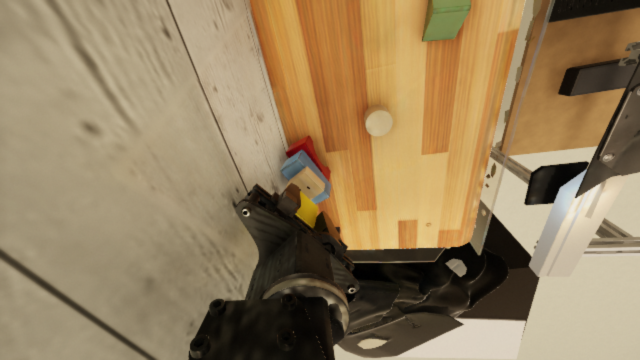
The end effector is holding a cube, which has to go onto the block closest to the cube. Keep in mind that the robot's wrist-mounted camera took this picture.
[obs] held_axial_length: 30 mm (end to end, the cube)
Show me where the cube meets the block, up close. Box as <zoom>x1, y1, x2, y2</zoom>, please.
<zoom>280, 140, 380, 240</zoom>
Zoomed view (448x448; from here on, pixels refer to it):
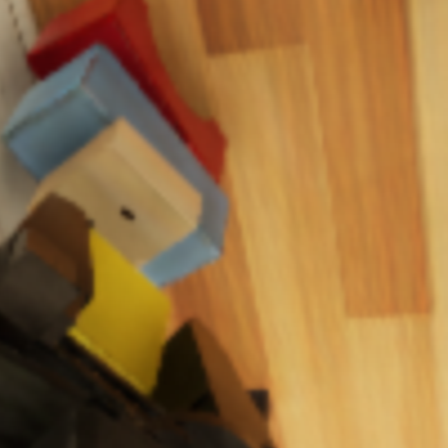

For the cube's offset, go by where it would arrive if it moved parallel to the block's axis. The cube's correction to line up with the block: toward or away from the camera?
Toward

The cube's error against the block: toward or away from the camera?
Away

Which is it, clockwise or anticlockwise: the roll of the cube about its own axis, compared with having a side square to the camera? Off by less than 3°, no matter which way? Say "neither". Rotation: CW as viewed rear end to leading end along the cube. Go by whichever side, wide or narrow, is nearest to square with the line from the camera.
clockwise

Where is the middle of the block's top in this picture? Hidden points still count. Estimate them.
(111, 219)

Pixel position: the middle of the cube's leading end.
(85, 292)

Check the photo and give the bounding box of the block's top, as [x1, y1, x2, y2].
[25, 142, 198, 288]

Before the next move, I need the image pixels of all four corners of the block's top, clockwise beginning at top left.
(25, 210), (109, 142), (198, 228), (112, 288)

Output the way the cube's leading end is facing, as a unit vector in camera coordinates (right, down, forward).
[0.15, -0.51, 0.85]

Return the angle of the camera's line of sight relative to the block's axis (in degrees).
36°

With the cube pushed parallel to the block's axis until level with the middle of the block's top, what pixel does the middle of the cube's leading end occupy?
(103, 241)
